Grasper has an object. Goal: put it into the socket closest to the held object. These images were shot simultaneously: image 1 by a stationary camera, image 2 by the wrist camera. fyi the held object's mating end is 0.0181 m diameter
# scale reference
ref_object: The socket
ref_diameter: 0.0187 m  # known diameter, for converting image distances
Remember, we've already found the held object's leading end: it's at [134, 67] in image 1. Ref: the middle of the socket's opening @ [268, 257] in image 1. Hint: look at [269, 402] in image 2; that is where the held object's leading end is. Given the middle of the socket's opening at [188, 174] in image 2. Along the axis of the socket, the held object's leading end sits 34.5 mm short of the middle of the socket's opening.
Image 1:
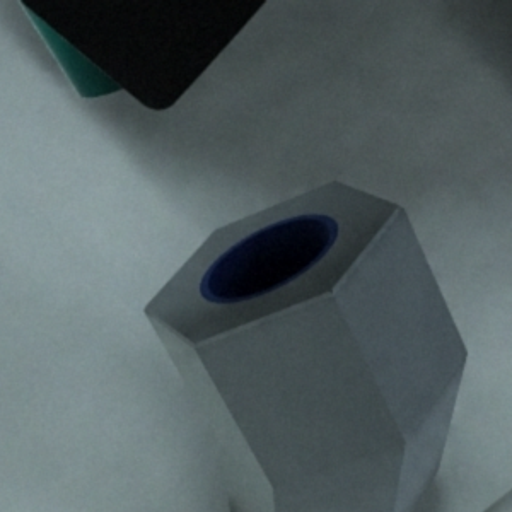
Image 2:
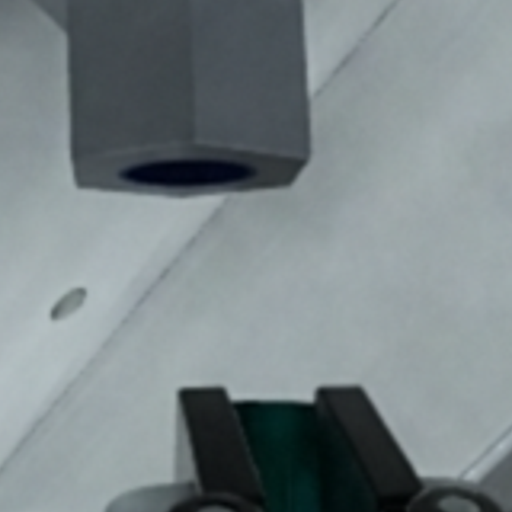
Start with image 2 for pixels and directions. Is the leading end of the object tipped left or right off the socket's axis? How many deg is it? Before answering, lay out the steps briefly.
Leading end at [269, 402]
10 mm back along its center line: [268, 469]
If it were straight, that would be at [270, 469]
The difference has a component of 1.7 px left
At about 6.64 px/mm, that's 1.7 / 6.64 = 0.3 mm
Its tail end leans asin(0.3 / 10) = 2° that way, so its leading end points right
So: 2° right

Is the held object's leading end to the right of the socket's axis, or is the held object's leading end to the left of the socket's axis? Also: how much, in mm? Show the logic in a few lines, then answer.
Leading end at [269, 402], socket at [188, 174]
Gap along the axis ≈ 34.5 mm
Pushed straight in, it lands at [263, 175]
Its miss has a component of 75.5 px right
Scale that way ≈ 6.63 px/mm
Offset = 75.5 / 6.63 = 11.4 mm
So: 11.4 mm right

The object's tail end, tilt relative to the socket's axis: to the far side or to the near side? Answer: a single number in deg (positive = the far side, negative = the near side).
-1

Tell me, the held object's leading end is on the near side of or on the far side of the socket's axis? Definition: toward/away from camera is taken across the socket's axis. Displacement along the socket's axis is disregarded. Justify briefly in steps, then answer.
Image 2: leading end at [269, 402], socket at [188, 174]
Image 1: leading end at [134, 67], socket at [268, 257]
Let g be the gap along the axis, d the offset away from image 2's camera, and s the offset to the right in image 2
s ≈ 11.4 mm
In image 2 it looks 34.1 mm out along the axis: 0.98 g + 0.21 d - 0.01 s = 34.1
In image 1 it looks -3.9 mm across the axis (right is positive): -0.99 d - 0.16 s = -3.9
Solving: g = 34.5 mm, d = 2.1 mm
So: far side
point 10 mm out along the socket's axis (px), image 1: [236, 196]
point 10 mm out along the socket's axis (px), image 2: [190, 239]
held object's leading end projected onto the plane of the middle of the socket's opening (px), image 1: [256, 300]
